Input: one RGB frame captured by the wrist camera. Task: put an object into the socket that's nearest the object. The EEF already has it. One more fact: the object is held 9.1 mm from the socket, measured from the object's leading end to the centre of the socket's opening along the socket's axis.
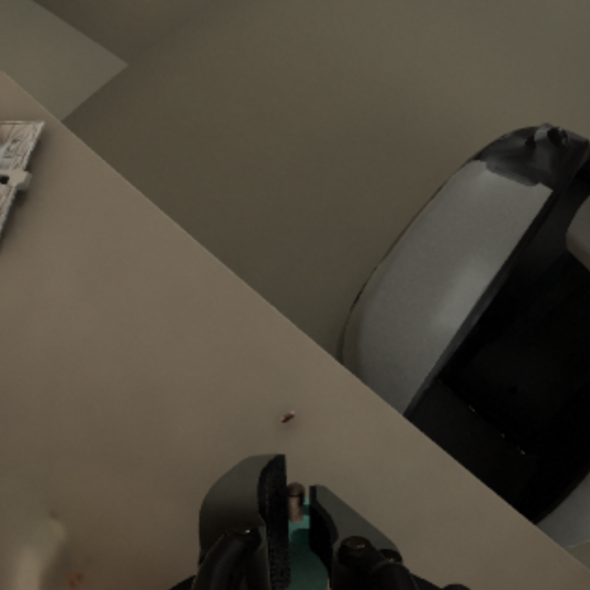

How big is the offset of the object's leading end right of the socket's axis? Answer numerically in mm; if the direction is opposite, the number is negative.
-3.7

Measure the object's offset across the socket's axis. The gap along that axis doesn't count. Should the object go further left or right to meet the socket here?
right

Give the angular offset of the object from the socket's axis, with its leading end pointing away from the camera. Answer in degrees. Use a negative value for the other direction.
0
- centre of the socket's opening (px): (304, 536)
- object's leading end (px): (295, 519)
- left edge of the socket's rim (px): (290, 535)
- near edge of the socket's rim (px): (303, 545)
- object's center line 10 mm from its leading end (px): (295, 499)
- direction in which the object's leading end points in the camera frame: [0.01, 0.97, 0.25]
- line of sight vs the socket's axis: 49 degrees
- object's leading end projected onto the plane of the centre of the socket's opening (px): (294, 536)
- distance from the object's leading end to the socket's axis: 3.7 mm
